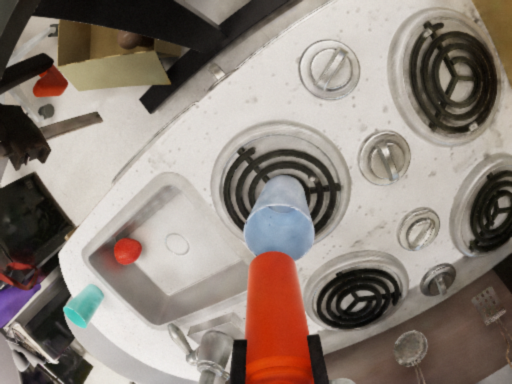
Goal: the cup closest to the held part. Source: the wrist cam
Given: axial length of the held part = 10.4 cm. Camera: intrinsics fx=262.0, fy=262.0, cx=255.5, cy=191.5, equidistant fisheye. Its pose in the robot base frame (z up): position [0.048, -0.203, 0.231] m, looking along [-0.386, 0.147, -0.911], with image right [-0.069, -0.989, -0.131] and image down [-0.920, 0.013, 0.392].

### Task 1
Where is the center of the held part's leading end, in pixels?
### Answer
(272, 269)
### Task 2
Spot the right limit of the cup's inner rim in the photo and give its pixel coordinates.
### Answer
(313, 239)
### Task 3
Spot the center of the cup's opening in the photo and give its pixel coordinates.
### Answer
(278, 236)
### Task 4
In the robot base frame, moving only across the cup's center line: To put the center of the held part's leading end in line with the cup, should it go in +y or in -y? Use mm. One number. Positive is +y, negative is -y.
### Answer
-4.5
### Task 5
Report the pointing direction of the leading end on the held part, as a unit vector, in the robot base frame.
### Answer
[-0.01, 0.12, -0.99]
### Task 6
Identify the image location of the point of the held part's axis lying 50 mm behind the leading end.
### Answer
(276, 325)
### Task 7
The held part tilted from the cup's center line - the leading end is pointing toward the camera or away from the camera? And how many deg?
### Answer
Away, 1°
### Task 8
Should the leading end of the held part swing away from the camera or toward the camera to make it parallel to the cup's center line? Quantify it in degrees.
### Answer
Toward, 1°
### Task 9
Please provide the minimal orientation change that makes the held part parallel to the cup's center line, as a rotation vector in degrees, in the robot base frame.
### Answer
[-7, -1, 0]
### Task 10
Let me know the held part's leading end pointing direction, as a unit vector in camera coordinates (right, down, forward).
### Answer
[0.01, -0.38, 0.93]
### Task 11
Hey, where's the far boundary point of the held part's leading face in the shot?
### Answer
(270, 286)
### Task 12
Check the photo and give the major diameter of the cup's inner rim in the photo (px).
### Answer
68 px
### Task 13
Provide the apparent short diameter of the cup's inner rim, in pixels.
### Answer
57 px
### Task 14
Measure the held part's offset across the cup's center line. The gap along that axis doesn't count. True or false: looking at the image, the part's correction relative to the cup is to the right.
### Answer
True
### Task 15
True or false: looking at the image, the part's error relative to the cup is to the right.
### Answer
False
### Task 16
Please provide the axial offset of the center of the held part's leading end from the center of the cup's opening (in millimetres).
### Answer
7.7 mm
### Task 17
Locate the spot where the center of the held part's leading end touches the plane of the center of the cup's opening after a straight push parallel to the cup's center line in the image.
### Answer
(273, 262)
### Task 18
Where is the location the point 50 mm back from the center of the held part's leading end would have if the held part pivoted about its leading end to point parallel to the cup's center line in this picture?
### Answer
(264, 326)
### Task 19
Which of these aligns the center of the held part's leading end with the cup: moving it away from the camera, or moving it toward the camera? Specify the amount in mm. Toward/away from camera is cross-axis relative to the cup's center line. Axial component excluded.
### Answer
Toward, 23.2 mm
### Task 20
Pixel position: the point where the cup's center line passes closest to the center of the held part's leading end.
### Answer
(278, 242)
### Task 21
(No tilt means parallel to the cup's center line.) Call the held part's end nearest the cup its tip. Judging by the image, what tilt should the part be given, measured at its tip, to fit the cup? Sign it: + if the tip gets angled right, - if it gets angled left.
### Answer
7°
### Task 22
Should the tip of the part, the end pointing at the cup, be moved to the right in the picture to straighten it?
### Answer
Yes
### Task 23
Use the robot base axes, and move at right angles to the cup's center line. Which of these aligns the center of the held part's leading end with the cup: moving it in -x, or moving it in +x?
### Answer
+x
